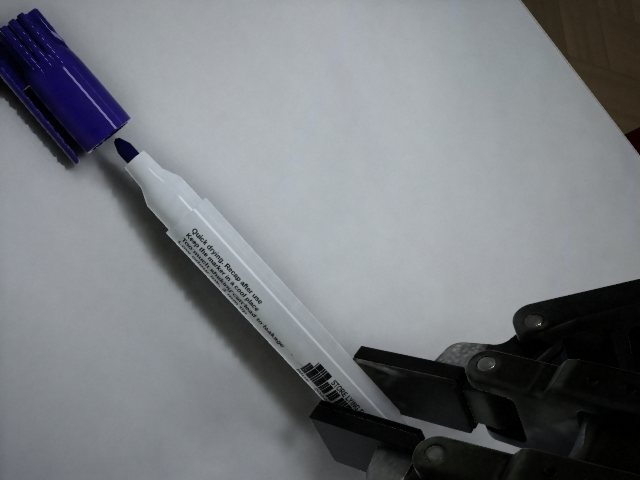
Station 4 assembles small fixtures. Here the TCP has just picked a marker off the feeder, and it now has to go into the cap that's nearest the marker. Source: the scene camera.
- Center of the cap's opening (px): [109, 136]
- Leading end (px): [115, 138]
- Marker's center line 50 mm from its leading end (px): [237, 270]
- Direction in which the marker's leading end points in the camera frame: [-0.66, -0.74, -0.17]
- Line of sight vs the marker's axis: 83°
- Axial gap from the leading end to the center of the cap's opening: 1.5 mm
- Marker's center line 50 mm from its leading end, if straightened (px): [230, 273]
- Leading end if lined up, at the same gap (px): [113, 140]
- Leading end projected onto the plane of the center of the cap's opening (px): [111, 134]
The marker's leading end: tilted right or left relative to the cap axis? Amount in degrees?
Left, 2°
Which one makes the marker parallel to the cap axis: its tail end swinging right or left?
Left
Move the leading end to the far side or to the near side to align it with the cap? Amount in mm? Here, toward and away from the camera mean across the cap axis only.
Can't tell exactly from this view: probably between 9.0 mm to the near side and 19.0 mm to the far side. I'd look again from closer, or from another side.
